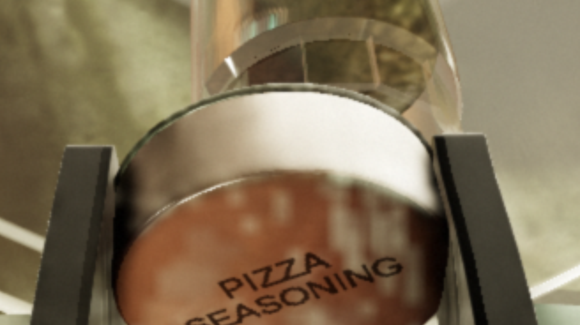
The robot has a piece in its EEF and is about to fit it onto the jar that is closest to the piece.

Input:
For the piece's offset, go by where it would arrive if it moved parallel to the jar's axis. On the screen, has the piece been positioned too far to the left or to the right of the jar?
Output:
It has been positioned too far to the left.

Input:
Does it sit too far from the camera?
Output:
No.

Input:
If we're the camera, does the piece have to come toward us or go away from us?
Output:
away from us

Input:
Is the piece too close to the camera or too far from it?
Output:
Too close
